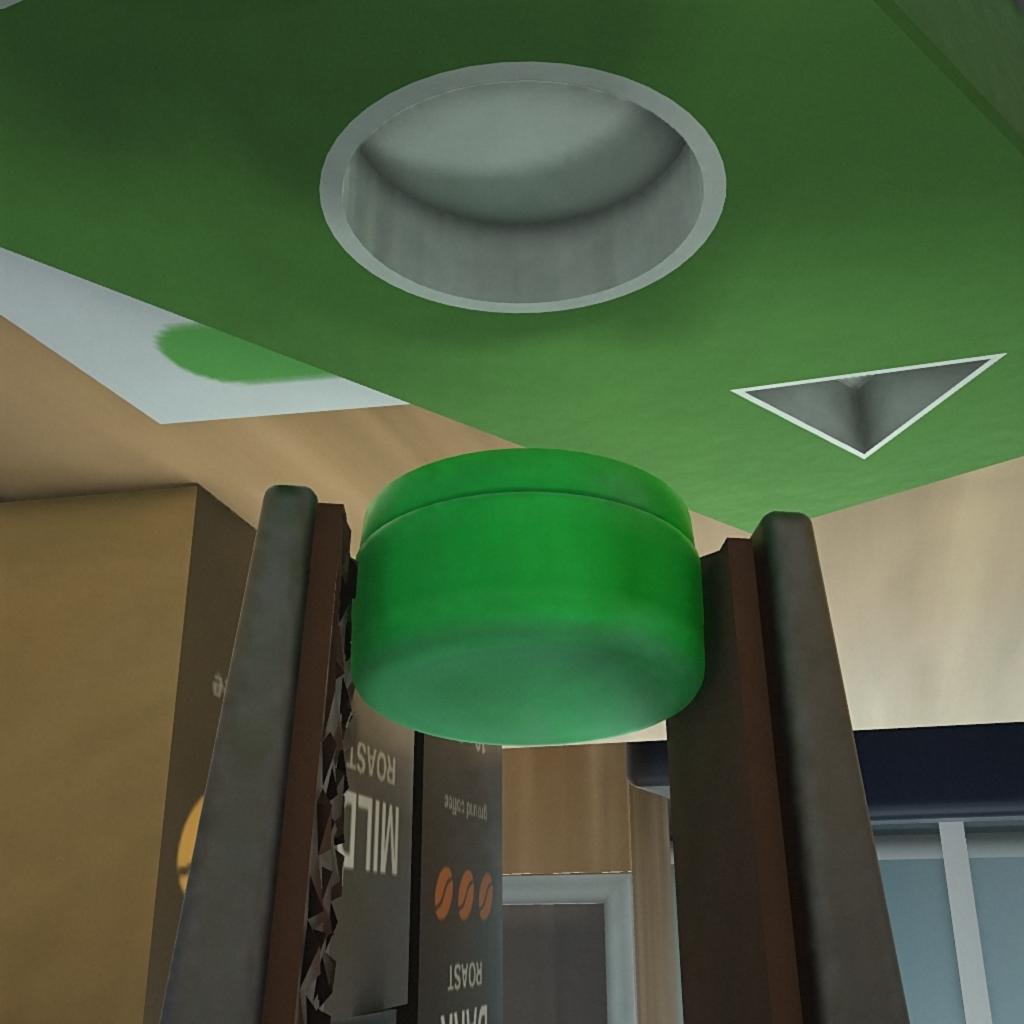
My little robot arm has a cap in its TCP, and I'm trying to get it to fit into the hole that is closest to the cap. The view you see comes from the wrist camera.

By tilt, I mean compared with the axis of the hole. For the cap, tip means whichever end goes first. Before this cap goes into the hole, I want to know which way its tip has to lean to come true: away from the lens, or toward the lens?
Toward the lens
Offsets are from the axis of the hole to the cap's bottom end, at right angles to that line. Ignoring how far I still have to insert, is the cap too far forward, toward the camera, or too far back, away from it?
It's too far back.
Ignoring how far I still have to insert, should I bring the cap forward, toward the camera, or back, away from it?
I should bring it forward.
